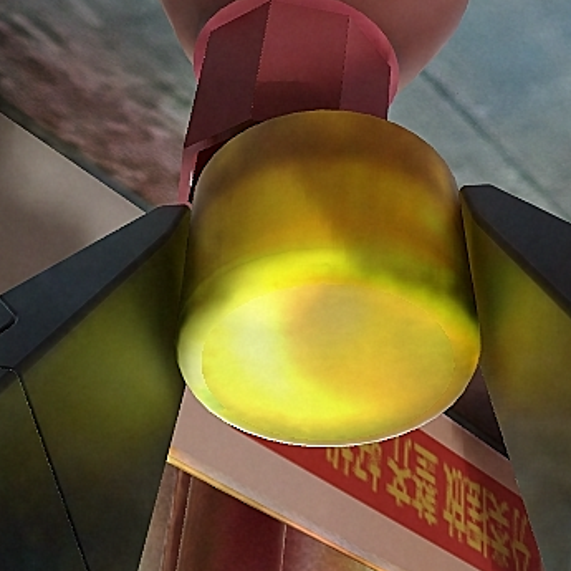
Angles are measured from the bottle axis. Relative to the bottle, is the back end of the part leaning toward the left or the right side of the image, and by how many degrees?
Toward the right side, 4 degrees
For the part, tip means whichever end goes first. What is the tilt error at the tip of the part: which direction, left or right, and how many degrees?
Left, 4°
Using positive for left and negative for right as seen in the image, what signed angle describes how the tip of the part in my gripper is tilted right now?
4°
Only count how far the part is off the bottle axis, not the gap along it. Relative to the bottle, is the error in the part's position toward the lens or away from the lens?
Toward the lens
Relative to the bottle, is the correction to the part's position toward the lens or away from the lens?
Away from the lens
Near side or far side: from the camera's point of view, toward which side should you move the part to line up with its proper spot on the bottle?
Far side
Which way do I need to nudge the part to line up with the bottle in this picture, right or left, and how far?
Left, 6.6 mm
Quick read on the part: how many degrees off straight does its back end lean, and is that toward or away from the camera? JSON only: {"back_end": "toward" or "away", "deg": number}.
{"back_end": "toward", "deg": 8}
